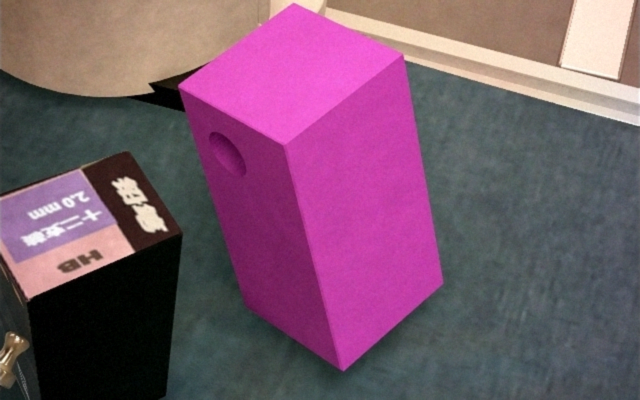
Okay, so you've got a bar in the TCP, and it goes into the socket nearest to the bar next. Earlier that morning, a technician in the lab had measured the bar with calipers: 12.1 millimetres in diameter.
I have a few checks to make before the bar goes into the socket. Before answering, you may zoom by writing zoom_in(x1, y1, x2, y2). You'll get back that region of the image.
zoom_in(0, 40, 360, 400)
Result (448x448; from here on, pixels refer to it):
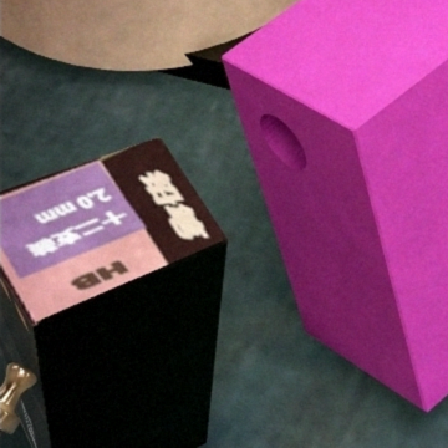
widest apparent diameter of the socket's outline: 67 px
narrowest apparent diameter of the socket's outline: 27 px
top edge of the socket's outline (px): (262, 115)

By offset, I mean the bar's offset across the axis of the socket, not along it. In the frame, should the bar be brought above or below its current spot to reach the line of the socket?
Above

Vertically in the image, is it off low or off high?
Low
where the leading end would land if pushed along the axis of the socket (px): (293, 163)
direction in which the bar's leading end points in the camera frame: [0.51, -0.83, 0.23]
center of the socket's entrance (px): (283, 142)
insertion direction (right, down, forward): [0.70, -0.57, 0.43]

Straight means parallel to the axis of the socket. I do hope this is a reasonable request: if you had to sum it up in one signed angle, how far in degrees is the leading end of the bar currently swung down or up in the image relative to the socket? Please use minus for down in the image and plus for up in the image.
+19.6°

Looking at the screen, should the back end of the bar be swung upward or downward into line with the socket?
upward
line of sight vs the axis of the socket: 66.4°

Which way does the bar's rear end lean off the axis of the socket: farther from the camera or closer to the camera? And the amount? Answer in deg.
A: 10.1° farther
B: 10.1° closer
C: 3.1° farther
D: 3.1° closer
A

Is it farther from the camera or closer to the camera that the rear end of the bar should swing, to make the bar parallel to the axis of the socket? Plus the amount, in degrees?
closer, 10.1°
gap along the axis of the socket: 91 mm
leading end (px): (26, 367)
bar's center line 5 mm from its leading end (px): (14, 384)
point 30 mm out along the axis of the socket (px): (198, 206)

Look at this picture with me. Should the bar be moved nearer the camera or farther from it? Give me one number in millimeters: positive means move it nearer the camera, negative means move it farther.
+3 mm

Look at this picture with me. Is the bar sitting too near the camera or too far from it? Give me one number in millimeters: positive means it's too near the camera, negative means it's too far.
-3 mm
